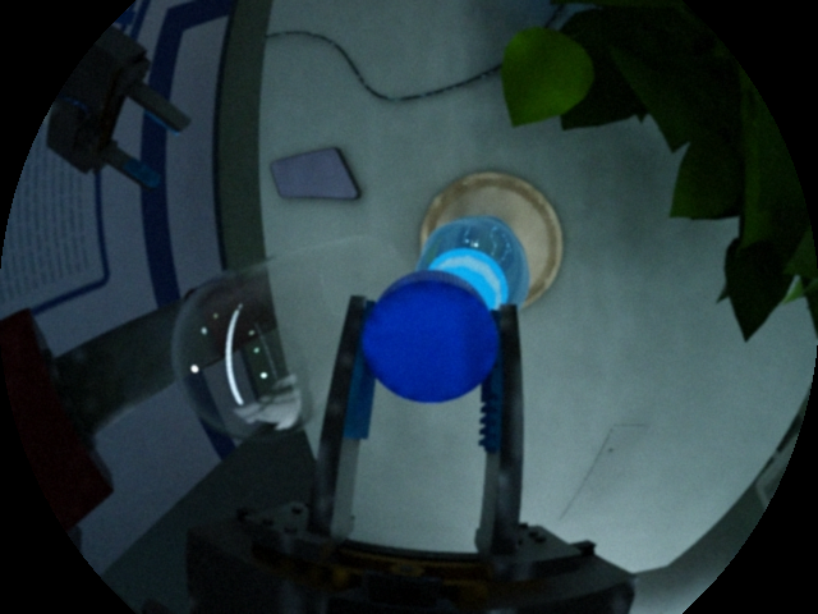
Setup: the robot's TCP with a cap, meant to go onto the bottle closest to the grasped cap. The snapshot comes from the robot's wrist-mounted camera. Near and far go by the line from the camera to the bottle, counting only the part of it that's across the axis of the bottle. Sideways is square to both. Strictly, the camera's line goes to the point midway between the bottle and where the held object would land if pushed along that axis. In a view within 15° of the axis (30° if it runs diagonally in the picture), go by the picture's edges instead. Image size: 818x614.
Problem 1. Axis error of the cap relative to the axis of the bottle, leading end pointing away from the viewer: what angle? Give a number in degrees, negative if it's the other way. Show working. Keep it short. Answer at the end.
Leading end at (431, 324)
20 mm back along its center line: (429, 350)
If it were straight, that would be at (415, 350)
The difference has a component of 6.8 px toward the viewer
At about 2.87 px/mm, that's 6.8 / 2.87 = 2.4 mm
Its back end leans asin(2.4 / 20) = 7° that way, so its leading end points away from the viewer
Answer: 7

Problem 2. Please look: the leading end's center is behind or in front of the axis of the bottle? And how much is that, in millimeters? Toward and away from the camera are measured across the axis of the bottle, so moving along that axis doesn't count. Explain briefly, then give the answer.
Leading end at (431, 324), bottle at (457, 304)
Gap along the axis ≈ 20.8 mm
Pushed straight on, it lands at (443, 306)
Its miss has a component of 8.6 px away from the viewer
Scale that way ≈ 2.21 px/mm
Offset = 8.6 / 2.21 = 3.9 mm
Answer: 3.9 mm behind

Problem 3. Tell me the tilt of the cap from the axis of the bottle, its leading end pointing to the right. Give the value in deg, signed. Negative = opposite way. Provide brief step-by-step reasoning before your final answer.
Leading end at (431, 324)
20 mm back along its center line: (429, 350)
If it were straight, that would be at (415, 350)
The difference has a component of 12.6 px to the right
At about 3.39 px/mm, that's 12.6 / 3.39 = 3.7 mm
Its back end leans asin(3.7 / 20) = 11° that way, so its leading end points to the left
Answer: -11
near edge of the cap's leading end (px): (458, 275)
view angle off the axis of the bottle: 21°
